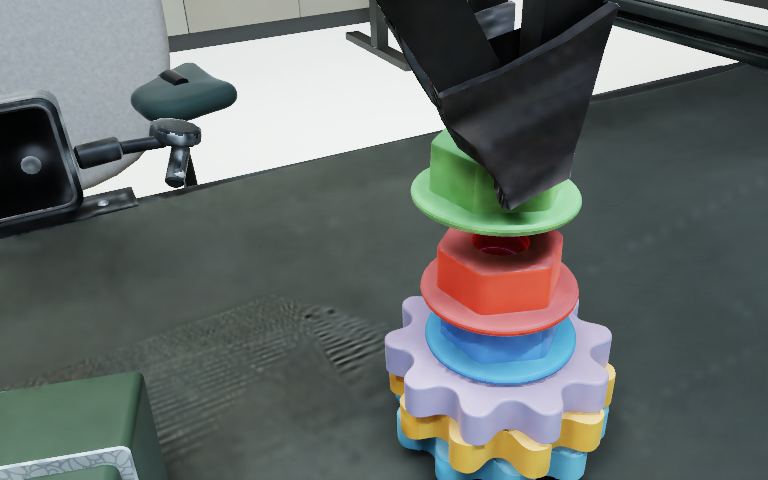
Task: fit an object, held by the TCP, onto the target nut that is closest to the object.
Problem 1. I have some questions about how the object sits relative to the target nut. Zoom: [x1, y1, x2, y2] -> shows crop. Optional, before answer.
[360, 120, 600, 360]
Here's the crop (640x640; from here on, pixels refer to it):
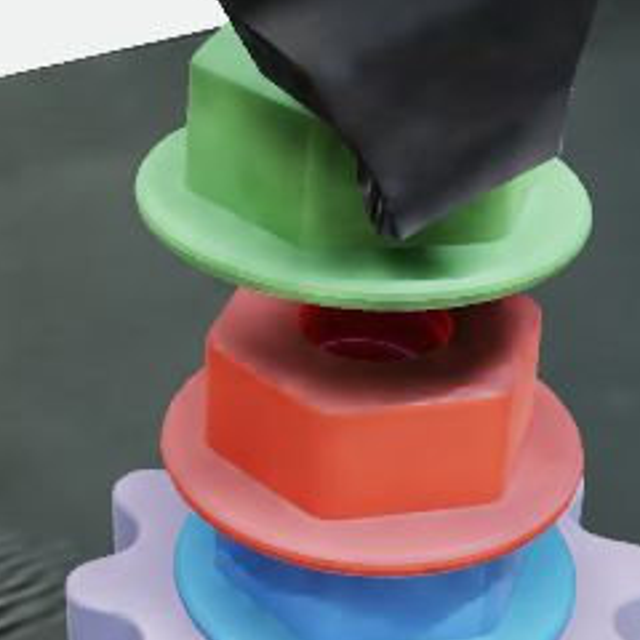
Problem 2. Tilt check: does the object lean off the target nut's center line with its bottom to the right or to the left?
Left
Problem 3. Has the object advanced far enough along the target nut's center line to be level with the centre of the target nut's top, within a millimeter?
No
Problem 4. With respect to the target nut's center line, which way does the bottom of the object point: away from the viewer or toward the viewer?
Toward
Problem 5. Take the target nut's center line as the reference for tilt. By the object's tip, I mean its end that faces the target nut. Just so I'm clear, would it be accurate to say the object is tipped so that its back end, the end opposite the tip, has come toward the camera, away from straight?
No
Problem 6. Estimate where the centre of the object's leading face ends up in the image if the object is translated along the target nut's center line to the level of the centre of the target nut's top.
(352, 317)
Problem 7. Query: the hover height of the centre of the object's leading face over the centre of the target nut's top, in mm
10 mm
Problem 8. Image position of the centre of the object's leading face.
(358, 209)
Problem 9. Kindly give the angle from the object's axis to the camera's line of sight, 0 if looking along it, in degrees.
65°
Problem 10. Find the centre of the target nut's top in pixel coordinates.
(375, 317)
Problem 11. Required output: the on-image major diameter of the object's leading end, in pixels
454 px
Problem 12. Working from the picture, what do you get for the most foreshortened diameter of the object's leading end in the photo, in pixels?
194 px
